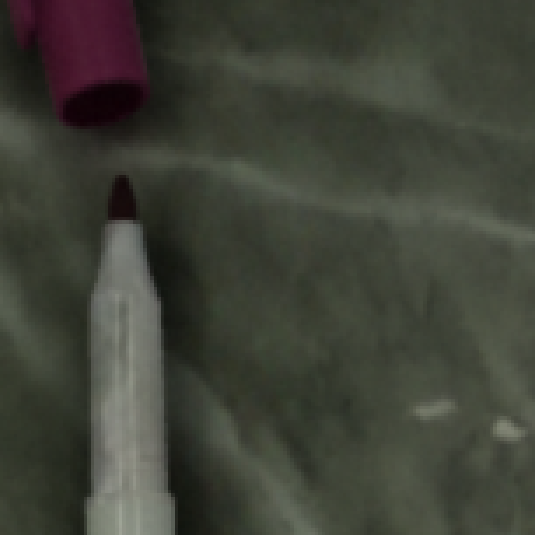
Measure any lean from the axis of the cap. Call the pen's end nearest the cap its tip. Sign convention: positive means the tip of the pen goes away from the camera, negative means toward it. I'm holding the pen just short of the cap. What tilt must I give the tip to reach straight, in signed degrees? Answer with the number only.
-2.7
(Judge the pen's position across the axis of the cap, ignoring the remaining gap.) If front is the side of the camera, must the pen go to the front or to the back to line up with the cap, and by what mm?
To the back, 1.9 mm.
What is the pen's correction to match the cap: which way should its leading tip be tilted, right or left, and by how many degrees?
Left, 11.5 degrees
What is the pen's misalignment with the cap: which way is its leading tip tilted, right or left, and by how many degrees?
Right, 11.5 degrees
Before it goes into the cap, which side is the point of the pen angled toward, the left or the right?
It's angled toward the right.
